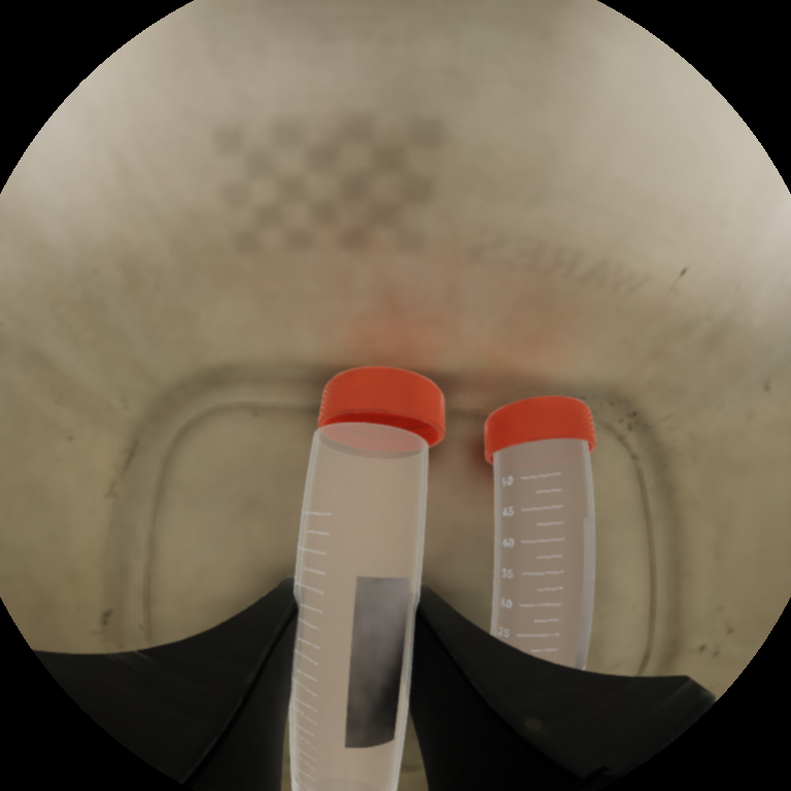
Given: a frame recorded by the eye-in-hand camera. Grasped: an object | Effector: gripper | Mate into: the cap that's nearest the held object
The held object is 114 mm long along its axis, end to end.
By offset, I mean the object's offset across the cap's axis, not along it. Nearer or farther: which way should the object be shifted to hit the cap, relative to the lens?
Farther
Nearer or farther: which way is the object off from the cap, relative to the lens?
Nearer
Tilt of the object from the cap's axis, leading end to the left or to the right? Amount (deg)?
1° right
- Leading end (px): [370, 444]
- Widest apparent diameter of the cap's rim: 117 px
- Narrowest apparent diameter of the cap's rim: 37 px
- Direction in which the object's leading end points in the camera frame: [0.07, -0.89, 0.46]
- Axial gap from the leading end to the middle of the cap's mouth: 3.9 mm
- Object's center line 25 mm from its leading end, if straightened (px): [362, 541]
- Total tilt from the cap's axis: 2°
